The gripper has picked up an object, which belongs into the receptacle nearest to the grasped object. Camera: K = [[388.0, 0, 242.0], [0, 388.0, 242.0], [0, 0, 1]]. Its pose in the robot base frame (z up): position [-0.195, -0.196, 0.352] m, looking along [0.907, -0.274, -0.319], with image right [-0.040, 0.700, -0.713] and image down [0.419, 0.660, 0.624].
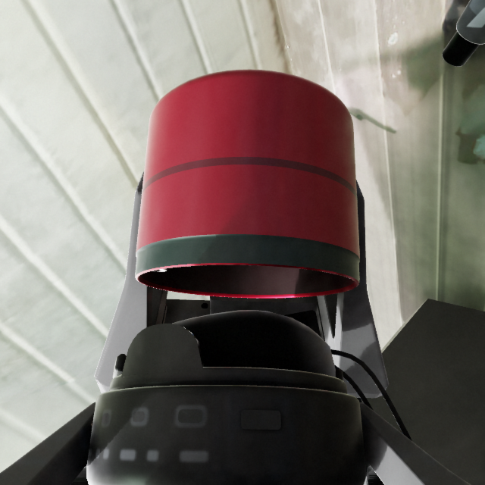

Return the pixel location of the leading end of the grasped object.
(244, 323)
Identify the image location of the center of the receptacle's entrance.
(246, 285)
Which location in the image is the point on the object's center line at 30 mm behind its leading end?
(243, 438)
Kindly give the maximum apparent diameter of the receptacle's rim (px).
216 px
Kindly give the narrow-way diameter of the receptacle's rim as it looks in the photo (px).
32 px
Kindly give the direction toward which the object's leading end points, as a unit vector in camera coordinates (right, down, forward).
[0.01, -0.89, 0.46]
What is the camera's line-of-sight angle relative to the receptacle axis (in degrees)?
82°
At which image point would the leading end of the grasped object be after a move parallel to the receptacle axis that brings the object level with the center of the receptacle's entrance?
(245, 284)
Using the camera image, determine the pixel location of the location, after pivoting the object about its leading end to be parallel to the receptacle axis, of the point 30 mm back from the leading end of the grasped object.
(241, 435)
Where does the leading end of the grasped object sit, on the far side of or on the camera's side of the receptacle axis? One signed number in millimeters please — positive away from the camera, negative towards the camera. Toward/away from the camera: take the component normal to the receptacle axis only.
-0.3
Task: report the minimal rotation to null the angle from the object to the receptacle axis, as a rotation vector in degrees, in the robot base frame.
[1, 9, -9]
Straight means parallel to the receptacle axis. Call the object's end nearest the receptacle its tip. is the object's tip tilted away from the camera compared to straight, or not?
yes
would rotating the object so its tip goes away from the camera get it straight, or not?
no
